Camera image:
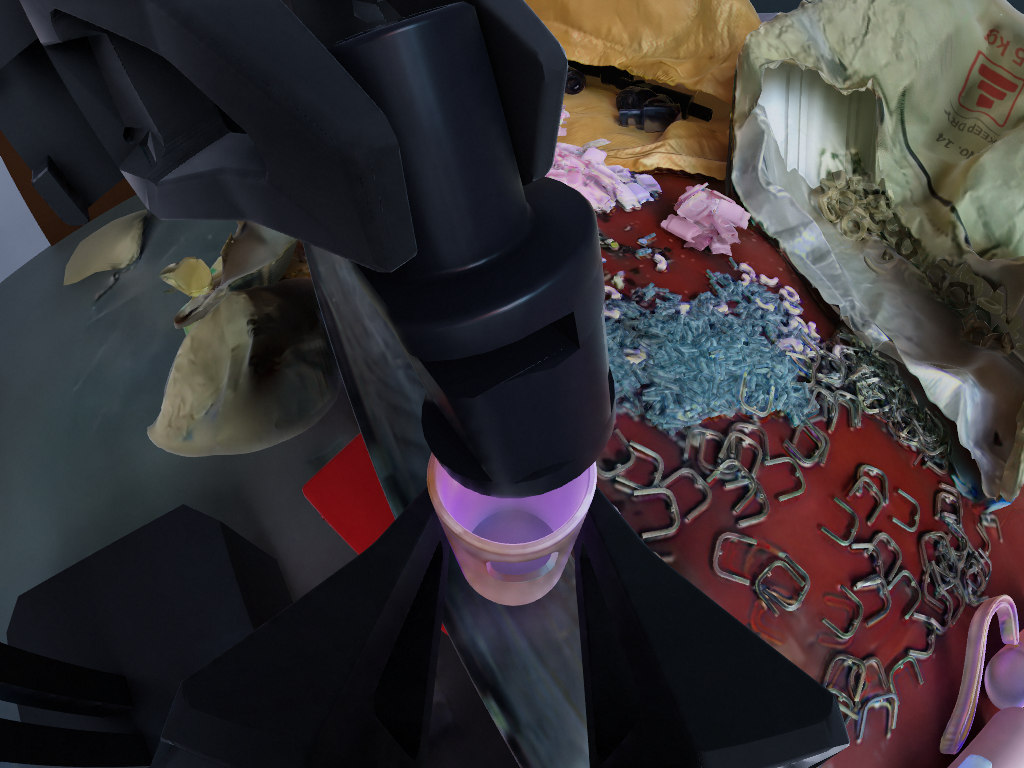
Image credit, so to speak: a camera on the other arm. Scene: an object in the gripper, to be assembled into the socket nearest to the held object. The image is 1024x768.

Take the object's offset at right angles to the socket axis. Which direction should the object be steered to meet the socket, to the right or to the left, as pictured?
It should be steered to the left.
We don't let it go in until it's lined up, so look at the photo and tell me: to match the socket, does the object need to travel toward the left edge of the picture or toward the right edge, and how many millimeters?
Toward the left edge, 2 mm
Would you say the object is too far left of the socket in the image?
No
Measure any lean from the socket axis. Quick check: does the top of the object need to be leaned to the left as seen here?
No.
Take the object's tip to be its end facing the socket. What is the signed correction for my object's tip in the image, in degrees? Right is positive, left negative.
-12.4°
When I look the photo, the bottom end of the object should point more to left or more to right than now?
left
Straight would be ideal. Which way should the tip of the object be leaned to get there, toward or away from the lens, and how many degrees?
Away from the lens, 3.8°
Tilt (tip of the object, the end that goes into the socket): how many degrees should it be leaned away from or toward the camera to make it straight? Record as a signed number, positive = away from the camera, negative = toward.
3.8°
